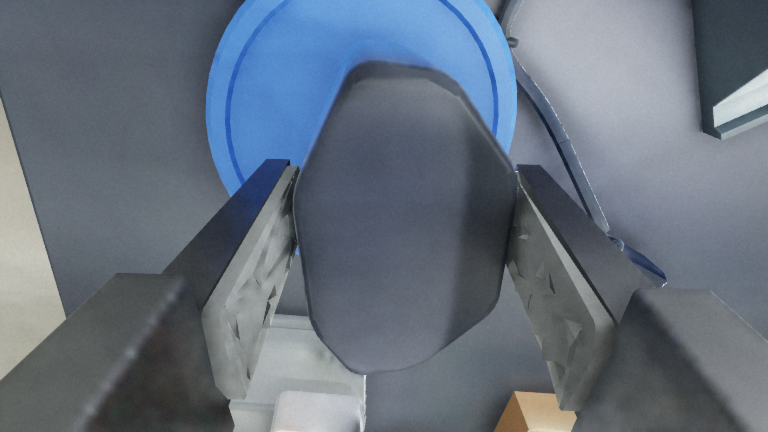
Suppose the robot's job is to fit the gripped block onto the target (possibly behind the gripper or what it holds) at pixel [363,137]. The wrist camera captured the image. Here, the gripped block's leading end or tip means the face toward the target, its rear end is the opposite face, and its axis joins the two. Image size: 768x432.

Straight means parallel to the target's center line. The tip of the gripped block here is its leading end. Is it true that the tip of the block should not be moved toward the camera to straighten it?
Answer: No

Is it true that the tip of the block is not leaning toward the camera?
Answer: Yes

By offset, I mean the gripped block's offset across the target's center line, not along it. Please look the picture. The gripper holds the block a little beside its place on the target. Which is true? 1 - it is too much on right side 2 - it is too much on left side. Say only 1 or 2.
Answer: 1

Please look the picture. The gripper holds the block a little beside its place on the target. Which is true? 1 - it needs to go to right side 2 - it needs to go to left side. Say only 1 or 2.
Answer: 2

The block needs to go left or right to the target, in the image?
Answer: Left
